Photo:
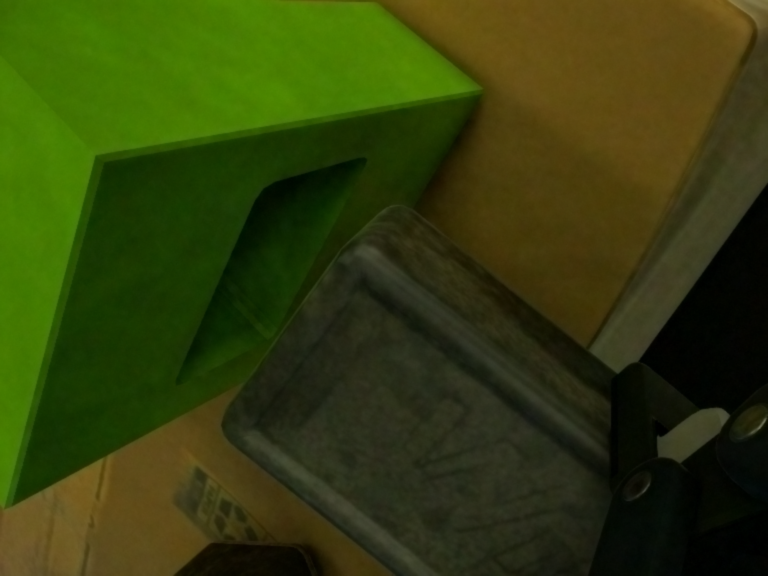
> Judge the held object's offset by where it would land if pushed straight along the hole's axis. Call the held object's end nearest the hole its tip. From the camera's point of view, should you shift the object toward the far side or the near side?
The far side

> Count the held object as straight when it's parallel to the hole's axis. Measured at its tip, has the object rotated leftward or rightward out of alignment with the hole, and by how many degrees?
Leftward, 7°

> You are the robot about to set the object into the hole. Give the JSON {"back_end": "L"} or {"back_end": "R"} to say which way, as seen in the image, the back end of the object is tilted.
{"back_end": "R"}

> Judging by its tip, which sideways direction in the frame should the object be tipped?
Right

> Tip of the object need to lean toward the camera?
No

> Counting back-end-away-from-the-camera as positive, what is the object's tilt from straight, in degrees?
16 degrees

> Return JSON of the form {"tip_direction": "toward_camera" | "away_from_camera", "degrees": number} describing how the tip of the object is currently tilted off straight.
{"tip_direction": "toward_camera", "degrees": 16}
